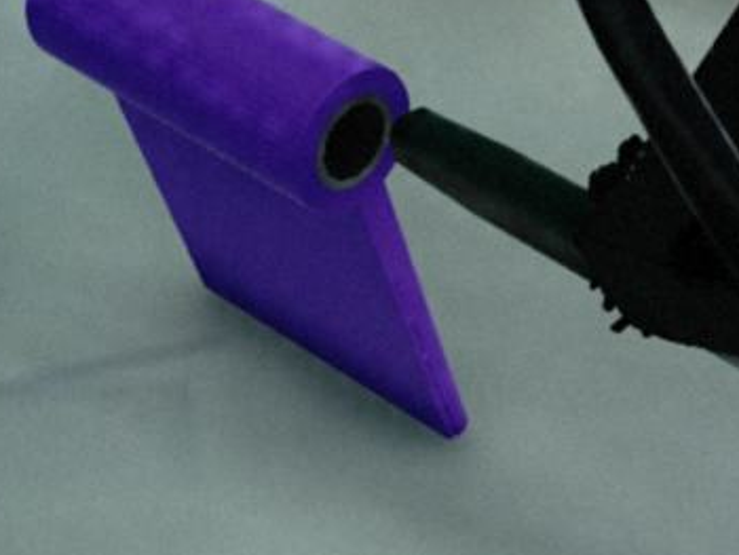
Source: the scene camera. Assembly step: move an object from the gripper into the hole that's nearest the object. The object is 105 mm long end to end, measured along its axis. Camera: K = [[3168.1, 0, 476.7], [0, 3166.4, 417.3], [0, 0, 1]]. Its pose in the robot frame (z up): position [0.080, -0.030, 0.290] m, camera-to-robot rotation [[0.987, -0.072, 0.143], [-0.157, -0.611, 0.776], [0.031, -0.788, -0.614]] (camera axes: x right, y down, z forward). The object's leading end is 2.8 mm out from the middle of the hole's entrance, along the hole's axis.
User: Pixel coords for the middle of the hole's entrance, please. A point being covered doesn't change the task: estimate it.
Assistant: (354, 141)
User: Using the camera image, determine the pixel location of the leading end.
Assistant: (398, 127)
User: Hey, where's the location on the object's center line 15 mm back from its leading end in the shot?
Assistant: (491, 179)
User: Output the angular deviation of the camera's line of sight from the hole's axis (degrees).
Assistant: 53
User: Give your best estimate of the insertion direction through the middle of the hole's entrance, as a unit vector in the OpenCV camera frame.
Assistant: [-0.72, -0.44, 0.53]
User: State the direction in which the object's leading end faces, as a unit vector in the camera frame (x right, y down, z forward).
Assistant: [-0.82, -0.48, 0.32]
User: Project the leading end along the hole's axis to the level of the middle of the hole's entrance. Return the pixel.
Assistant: (383, 119)
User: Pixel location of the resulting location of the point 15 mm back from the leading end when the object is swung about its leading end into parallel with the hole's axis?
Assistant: (479, 173)
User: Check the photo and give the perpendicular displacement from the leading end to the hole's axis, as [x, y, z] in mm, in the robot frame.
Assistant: [-4.2, -3.2, -1.2]
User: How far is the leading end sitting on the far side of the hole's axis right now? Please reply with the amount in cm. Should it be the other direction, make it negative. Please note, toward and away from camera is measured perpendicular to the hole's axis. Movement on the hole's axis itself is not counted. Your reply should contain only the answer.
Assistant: 0.31
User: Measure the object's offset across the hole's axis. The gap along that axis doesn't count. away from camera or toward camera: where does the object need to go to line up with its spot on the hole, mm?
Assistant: toward camera, 3.1 mm
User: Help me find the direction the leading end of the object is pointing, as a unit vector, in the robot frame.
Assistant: [-0.73, 0.67, 0.16]
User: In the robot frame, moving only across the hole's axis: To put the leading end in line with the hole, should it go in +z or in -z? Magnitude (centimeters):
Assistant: 0.12 cm -z
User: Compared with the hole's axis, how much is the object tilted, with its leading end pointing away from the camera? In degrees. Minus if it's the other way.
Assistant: -14
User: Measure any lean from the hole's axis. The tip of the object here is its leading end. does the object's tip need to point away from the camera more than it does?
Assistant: yes
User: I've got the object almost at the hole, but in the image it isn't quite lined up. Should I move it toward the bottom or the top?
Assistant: bottom
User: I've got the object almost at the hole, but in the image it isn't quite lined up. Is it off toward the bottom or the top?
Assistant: top
